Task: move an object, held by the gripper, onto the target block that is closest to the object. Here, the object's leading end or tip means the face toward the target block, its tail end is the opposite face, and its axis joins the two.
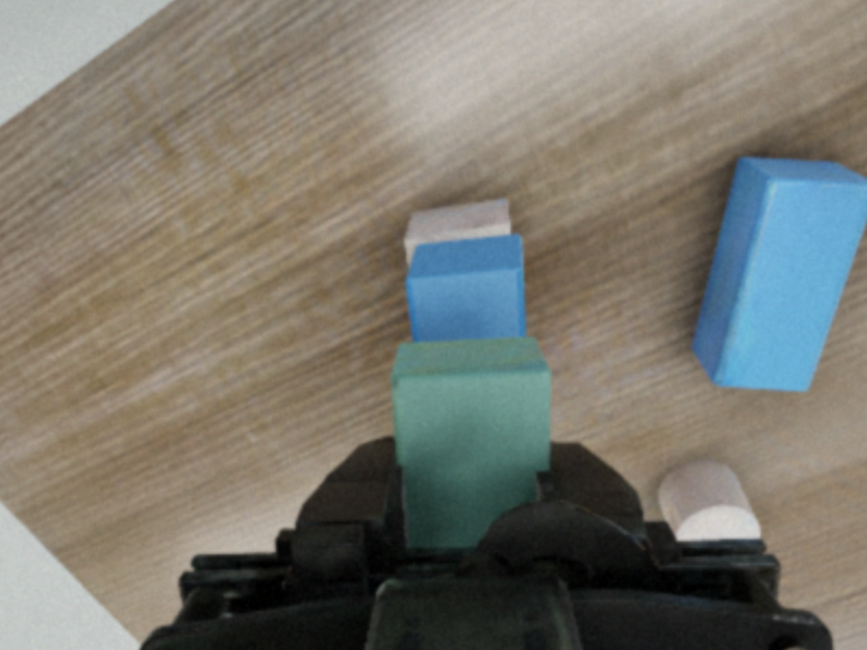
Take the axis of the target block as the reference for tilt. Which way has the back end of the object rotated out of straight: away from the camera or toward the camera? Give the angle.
Toward the camera, 11°
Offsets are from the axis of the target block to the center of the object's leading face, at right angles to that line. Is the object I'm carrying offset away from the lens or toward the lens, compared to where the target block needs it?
It's offset away from the lens.
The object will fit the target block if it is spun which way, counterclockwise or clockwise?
counterclockwise
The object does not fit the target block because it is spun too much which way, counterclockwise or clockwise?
clockwise
